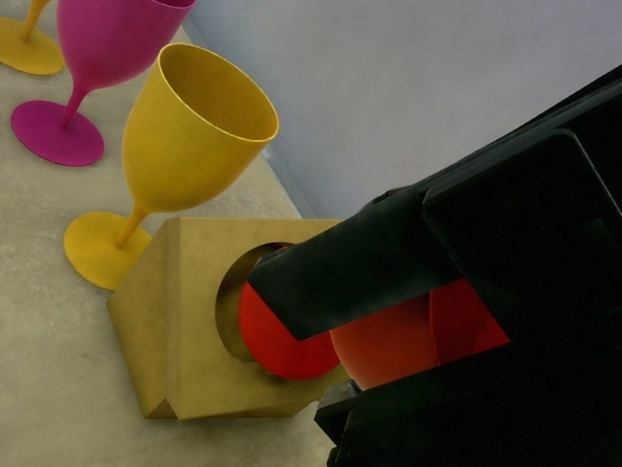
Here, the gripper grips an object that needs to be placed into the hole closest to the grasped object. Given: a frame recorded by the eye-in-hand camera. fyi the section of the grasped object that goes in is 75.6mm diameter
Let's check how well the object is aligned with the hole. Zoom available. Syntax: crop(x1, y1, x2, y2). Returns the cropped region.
crop(130, 87, 510, 467)
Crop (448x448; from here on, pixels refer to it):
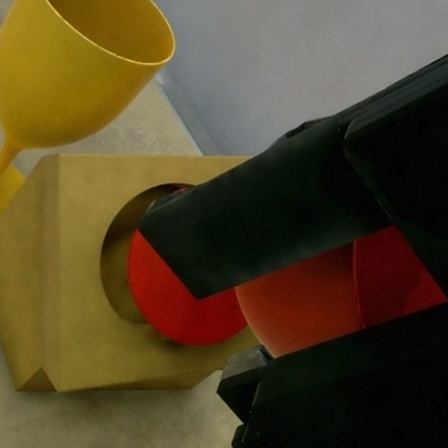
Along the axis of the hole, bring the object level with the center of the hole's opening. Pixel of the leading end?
(191, 261)
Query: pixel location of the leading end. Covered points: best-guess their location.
(201, 264)
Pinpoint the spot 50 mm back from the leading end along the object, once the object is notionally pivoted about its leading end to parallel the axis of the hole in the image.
(249, 280)
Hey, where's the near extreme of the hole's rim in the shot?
(104, 237)
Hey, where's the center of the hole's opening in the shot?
(176, 260)
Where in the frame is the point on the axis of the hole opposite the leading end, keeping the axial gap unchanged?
(185, 263)
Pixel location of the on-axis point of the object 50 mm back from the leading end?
(252, 267)
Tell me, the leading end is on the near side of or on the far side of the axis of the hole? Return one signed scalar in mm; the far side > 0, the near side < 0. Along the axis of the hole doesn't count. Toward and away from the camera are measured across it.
8
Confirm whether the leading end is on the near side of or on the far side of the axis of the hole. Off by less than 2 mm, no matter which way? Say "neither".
far side
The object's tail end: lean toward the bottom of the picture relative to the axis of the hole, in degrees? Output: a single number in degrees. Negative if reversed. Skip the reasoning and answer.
-6
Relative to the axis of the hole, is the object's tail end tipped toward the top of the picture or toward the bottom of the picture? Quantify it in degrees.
up, 6°
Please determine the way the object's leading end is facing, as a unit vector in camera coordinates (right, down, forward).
[-0.43, 0.11, 0.89]
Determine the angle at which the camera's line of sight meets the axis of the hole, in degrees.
22°
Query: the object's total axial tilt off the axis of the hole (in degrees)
6°
